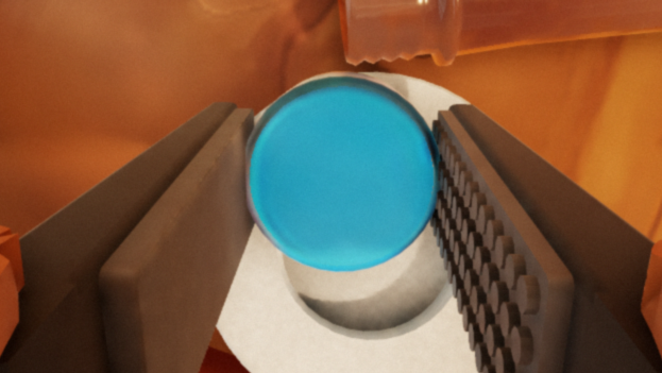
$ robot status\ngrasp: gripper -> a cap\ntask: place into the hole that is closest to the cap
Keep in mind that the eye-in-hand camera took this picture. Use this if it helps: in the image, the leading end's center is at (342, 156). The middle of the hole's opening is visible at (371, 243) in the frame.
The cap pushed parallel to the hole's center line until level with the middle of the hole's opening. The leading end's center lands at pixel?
(342, 160)
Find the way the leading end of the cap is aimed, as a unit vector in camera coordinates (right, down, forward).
[0.03, -0.23, 0.97]
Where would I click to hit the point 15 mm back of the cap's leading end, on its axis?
(341, 172)
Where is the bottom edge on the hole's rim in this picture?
(372, 340)
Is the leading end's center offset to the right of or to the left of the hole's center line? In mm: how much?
5.8 mm left
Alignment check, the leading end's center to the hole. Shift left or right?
right
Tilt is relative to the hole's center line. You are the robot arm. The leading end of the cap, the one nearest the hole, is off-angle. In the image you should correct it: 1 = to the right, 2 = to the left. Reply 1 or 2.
2
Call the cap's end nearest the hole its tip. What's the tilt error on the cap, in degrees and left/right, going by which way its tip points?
2° right
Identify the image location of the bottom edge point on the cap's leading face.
(343, 237)
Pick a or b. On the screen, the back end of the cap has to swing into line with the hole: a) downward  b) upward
b
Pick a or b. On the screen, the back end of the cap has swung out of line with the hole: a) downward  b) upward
a
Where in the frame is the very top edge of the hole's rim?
(371, 148)
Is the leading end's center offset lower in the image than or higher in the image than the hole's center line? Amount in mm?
16.5 mm higher
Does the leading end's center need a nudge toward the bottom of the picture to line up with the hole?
yes
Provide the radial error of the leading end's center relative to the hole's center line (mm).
17.5
